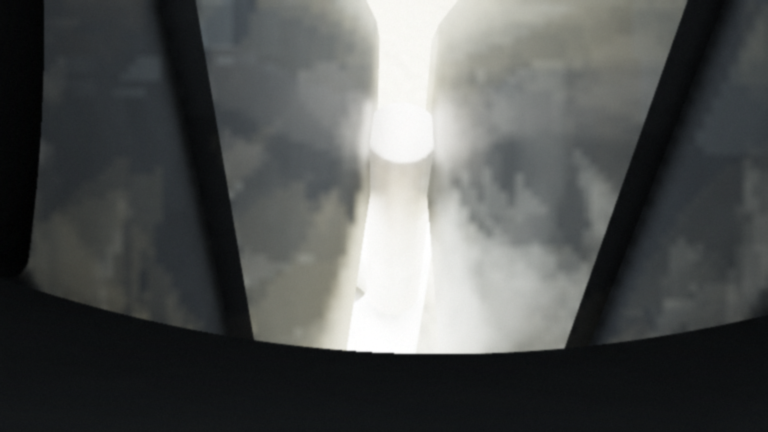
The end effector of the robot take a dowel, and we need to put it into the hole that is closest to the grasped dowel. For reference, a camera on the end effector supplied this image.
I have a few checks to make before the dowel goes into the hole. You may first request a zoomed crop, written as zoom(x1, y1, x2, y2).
zoom(280, 170, 540, 430)
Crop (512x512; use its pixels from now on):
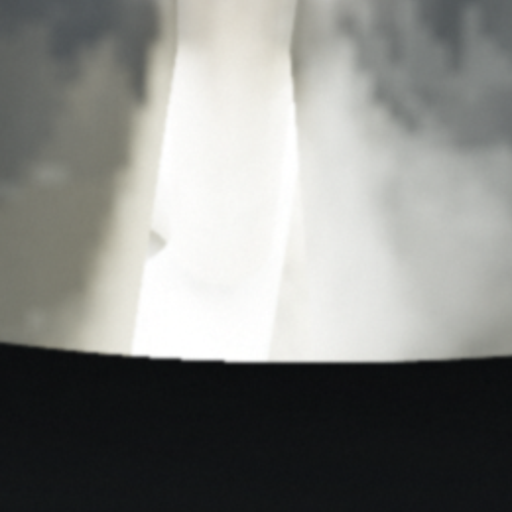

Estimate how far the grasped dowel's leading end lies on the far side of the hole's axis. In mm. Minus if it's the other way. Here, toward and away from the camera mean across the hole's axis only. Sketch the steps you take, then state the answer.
Leading end at [222, 238], hole at [121, 211]
Gap along the axis ≈ 3.6 mm
Pushed straight in, it lands at [221, 254]
Its miss has a component of 43.4 px to the near side
Scale that way ≈ 10.36 px/mm
Offset = 43.4 / 10.36 = 4.2 mm
Final answer: -4.2

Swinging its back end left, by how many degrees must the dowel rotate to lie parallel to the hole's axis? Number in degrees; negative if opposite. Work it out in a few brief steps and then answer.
Leading end at [222, 238]
30 mm back along its center line: [232, 68]
If it were straight, that would be at [233, 73]
The difference has a component of 1.0 px left
At about 14.24 px/mm, that's 1.0 / 14.24 = 0.1 mm
Its back end leans asin(0.1 / 30) = 0° that way
Final answer: 0

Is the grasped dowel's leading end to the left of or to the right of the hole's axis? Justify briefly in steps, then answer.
Leading end at [222, 238], hole at [121, 211]
Gap along the axis ≈ 3.6 mm
Pushed straight in, it lands at [221, 254]
Its miss has a component of 99.1 px right
Scale that way ≈ 11.2 px/mm
Offset = 99.1 / 11.2 = 8.8 mm
Final answer: right
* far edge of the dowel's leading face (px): [221, 192]
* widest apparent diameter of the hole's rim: 115 px
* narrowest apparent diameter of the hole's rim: 104 px
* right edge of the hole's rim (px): [179, 211]
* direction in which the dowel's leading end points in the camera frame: [-0.01, 0.48, 0.88]
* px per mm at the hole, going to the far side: 10.2
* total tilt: 1°
